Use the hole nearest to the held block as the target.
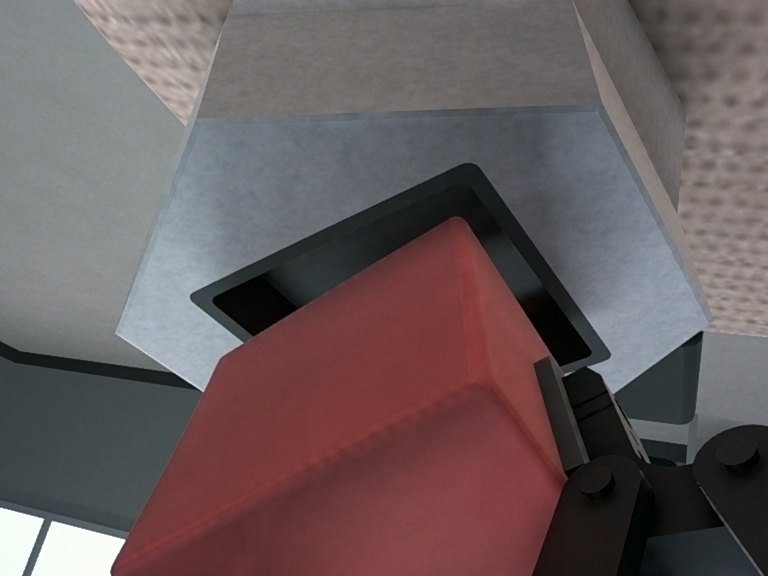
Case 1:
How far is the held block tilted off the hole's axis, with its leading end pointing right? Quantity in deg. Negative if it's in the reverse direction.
+1

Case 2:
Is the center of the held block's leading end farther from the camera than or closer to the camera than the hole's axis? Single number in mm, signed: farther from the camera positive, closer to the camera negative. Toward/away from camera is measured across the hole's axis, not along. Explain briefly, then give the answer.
Leading end at [411, 397], hole at [407, 328]
Gap along the axis ≈ 21.1 mm
Pushed straight in, it lands at [410, 330]
Its miss has a component of 1.5 px farther from the camera
Scale that way ≈ 2.27 px/mm
Offset = 1.5 / 2.27 = 0.7 mm
Answer: +0.7

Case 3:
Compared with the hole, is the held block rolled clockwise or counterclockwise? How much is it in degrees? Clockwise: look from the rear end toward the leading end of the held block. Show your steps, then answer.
Across its leading end, its midline runs from [297, 458] to [536, 329]
Matched to the hole, that would run from [296, 456] to [537, 331]
So it's rolled about 1° counterclockwise
Answer: 1 degree counterclockwise

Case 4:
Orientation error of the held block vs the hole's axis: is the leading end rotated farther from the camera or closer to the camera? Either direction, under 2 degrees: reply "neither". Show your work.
If it were straight, the held block would be seen about 58° from end-on
It's seen about 32° from end-on
Its rear end leans 58 - 32 = 26° closer to the camera, so its leading end points farther from the camera
Answer: Farther
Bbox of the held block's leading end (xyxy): [213, 210, 604, 547]
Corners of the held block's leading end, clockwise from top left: [213, 358], [459, 210], [604, 434], [372, 547]
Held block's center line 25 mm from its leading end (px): [410, 458]
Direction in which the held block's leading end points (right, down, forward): [0.04, -0.41, 0.91]
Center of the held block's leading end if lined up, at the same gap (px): [408, 395]
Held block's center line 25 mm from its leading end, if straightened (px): [411, 490]
